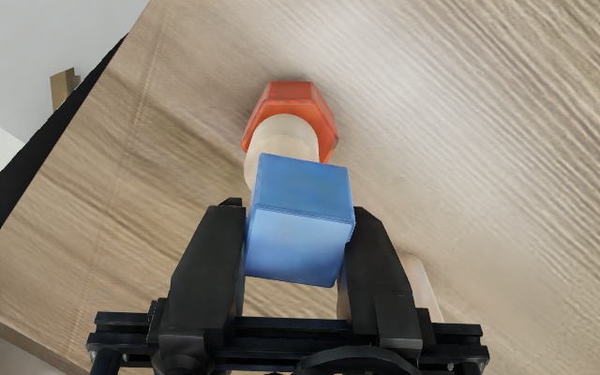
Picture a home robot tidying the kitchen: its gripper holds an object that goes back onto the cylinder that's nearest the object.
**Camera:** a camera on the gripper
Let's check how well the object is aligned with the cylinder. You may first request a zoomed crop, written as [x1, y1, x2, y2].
[190, 100, 400, 310]
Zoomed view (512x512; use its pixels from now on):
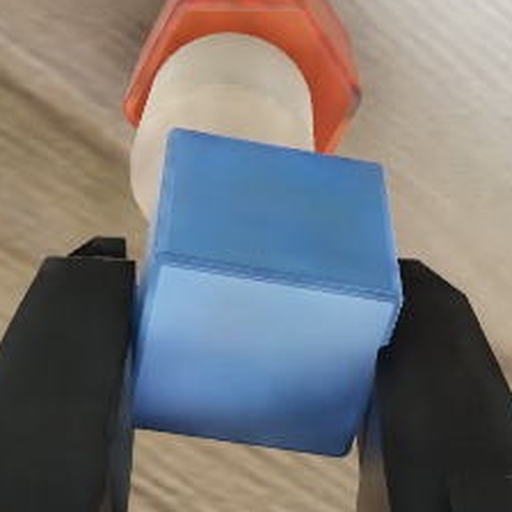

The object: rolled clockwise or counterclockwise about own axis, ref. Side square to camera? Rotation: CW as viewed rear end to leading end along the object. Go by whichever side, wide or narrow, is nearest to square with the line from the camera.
Clockwise

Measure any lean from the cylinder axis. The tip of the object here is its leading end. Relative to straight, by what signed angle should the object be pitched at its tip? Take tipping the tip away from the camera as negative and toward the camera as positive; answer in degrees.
-12°

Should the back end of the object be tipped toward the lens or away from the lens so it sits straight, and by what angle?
Toward the lens, 12°

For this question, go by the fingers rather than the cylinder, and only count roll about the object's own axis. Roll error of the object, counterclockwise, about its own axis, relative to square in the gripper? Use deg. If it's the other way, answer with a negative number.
-9

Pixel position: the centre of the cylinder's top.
[222, 174]

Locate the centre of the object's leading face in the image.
[257, 225]

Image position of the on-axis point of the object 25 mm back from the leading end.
[257, 345]

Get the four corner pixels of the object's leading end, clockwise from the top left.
[168, 122], [387, 161], [337, 317], [137, 285]

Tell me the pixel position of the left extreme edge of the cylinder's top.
[128, 168]

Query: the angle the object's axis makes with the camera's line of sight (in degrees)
36°

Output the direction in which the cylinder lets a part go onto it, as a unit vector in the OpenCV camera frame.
[0.00, -0.39, 0.92]

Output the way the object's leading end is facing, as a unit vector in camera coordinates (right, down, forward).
[0.00, -0.58, 0.81]

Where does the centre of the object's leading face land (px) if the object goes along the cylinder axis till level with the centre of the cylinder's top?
[259, 170]

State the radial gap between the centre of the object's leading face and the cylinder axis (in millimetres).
5.7 mm
